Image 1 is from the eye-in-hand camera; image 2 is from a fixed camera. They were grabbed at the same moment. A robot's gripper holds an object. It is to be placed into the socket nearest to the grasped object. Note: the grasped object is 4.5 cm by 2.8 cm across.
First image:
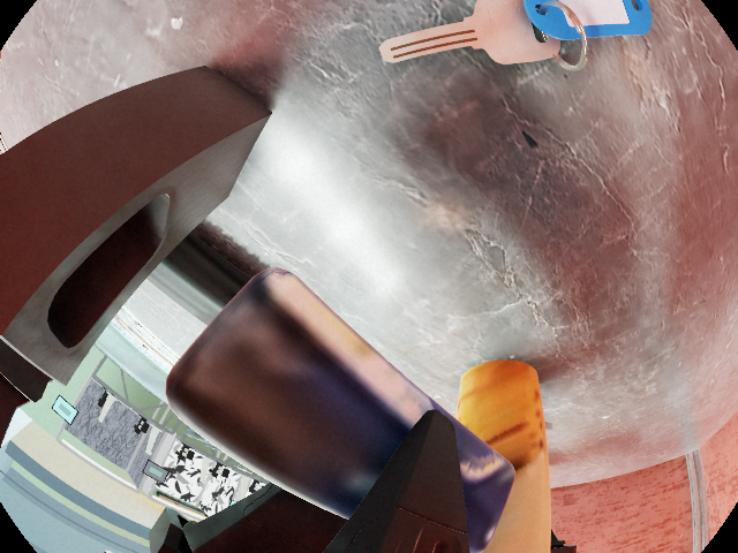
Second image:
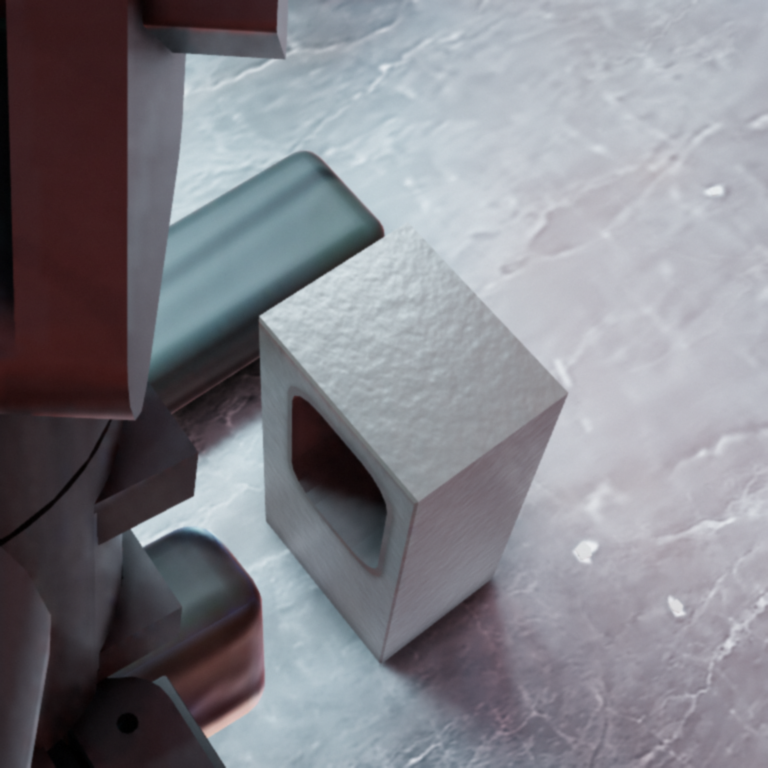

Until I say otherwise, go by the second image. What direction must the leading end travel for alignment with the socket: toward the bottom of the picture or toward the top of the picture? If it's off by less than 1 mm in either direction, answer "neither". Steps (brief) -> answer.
Leading end at [242, 606], socket at [336, 485]
Gap along the axis ≈ 32.2 mm
Pushed straight in, it lands at [361, 520]
Its miss has a component of 42.8 px toward the bottom of the picture
Scale that way ≈ 4.54 px/mm
Offset = 42.8 / 4.54 = 9.4 mm
Final answer: Up
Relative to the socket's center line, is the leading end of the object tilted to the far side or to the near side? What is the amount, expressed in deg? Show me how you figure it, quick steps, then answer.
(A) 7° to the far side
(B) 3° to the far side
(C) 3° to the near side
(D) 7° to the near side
If it were straight, the object would be seen about 81° from end-on
It's seen about 74° from end-on
Its rear end leans 81 - 74 = 7° to the near side, so its leading end points to the far side
Final answer: A
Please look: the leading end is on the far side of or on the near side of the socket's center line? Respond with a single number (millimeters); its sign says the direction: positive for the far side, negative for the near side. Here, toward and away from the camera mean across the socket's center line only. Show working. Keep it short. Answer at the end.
The second image: leading end at [242, 606], socket at [336, 485]
The first image: leading end at [211, 323], socket at [113, 270]
Let g be the gap along the axis, d the offset away from the second image's camera, and s the offset downward in the second image
s ≈ 9.4 mm
In the second image it looks 30.8 mm out along the axis: 0.96 g + 0.27 d = 30.8
In the first image it looks -5.1 mm across the axis (down is positive): -0.81 d - 0.59 s = -5.1
Solving: g = 32.2 mm, d = -0.6 mm
Final answer: -0.6
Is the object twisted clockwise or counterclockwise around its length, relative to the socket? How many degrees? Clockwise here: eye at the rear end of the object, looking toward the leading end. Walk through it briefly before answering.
Across its leading end, its midline runs from [216, 572] to [269, 640]
Matched to the socket, that would run from [216, 567] to [268, 645]
So it's rolled about 13° counterclockwise
Final answer: 13° counterclockwise
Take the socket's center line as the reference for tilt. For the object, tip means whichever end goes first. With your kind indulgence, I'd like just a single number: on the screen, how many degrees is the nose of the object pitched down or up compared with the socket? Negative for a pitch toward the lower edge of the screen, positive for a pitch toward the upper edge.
-6°
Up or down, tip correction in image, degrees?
Up 6°
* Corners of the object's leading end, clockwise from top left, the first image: [269, 259], [249, 283], [164, 379], [159, 381]
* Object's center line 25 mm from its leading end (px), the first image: [285, 388]
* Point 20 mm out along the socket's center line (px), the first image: [165, 314]
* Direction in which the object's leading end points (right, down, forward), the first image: [-0.68, -0.69, -0.24]
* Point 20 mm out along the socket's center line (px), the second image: [262, 537]
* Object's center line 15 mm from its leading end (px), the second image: [180, 641]
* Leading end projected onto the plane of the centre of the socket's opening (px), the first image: [116, 247]
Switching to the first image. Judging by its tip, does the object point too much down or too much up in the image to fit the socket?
up
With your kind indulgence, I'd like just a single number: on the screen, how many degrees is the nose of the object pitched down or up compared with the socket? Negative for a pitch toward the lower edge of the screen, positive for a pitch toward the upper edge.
+9°
